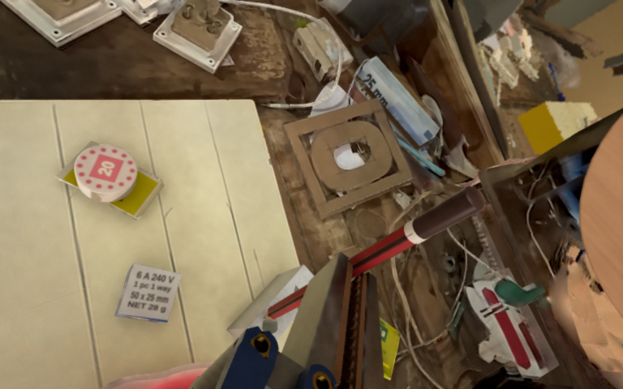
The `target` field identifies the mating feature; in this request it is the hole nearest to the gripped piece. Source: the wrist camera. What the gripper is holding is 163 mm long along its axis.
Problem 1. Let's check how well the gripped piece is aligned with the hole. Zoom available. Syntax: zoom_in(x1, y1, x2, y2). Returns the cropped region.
zoom_in(230, 280, 330, 380)
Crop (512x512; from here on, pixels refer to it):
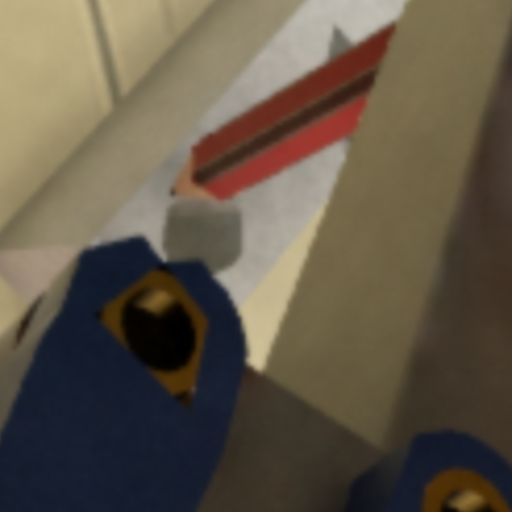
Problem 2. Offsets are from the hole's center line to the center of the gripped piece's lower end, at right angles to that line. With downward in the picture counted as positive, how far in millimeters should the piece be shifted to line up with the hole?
+5 mm
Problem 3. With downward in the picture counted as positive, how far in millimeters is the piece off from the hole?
-5 mm
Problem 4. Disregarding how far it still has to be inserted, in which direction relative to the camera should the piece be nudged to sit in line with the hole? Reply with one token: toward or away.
away
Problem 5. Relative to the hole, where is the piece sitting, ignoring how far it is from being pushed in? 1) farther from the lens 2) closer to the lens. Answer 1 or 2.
2
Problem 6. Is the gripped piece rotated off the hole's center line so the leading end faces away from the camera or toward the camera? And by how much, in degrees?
Toward, 2°
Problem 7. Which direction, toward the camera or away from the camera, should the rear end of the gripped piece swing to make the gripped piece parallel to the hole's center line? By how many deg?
Toward, 2°
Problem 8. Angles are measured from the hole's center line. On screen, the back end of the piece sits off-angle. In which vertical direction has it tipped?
Up
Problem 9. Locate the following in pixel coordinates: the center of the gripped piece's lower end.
(171, 193)
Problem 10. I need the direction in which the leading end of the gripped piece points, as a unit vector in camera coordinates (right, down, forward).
[-0.47, 0.47, 0.75]
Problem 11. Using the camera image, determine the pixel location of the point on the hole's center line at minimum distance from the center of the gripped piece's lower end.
(206, 232)
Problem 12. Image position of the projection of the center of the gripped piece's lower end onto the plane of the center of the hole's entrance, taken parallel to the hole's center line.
(168, 194)
